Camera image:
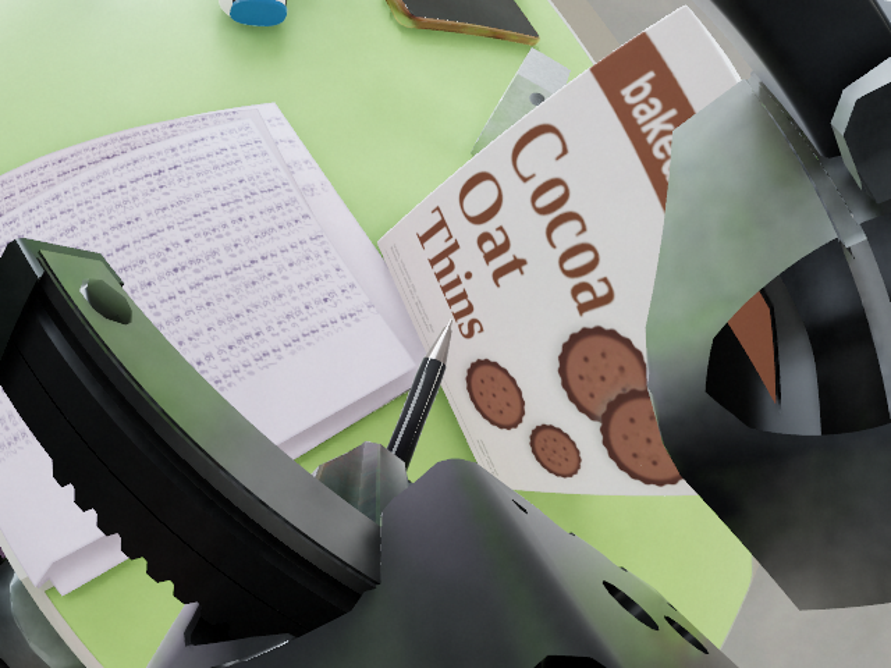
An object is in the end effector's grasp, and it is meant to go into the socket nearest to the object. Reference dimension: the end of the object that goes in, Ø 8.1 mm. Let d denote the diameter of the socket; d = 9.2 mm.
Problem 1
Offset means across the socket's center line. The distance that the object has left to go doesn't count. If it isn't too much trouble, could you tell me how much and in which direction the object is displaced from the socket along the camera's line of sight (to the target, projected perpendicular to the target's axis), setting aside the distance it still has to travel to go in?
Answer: 9 mm toward the camera

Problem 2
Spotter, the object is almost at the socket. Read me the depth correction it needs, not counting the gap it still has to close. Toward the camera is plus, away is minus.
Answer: -9 mm

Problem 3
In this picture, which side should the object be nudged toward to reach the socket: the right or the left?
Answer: It should be nudged toward the left.

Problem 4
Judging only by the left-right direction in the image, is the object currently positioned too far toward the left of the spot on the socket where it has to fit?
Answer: No

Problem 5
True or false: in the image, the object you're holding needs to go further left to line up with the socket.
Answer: True
